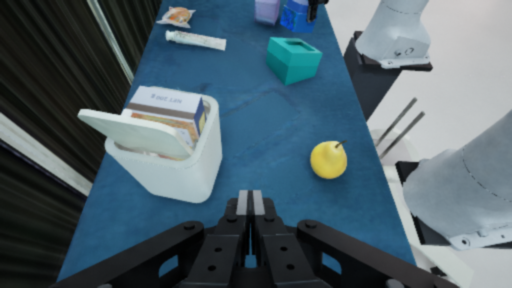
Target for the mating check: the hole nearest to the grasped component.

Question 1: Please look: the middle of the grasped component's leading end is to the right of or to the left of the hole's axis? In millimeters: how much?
Unclear from this view: probably between 28 mm left and 16 mm left. I'd look again from closer, or from another side.

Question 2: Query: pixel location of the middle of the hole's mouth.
[299, 46]

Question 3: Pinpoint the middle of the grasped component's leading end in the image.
[295, 28]

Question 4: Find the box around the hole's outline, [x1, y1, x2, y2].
[282, 41, 316, 50]

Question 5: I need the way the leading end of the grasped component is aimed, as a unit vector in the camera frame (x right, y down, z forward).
[-0.20, 0.74, 0.64]

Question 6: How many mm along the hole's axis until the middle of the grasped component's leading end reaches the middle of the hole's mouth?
Hard to tell at this size: about 0 to 70 mm. A closer look would help.

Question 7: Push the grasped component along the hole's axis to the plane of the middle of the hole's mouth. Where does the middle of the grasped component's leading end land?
[291, 42]

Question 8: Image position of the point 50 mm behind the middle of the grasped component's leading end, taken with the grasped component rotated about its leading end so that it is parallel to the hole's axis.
[301, 6]

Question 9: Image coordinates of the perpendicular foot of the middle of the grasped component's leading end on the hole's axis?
[303, 31]
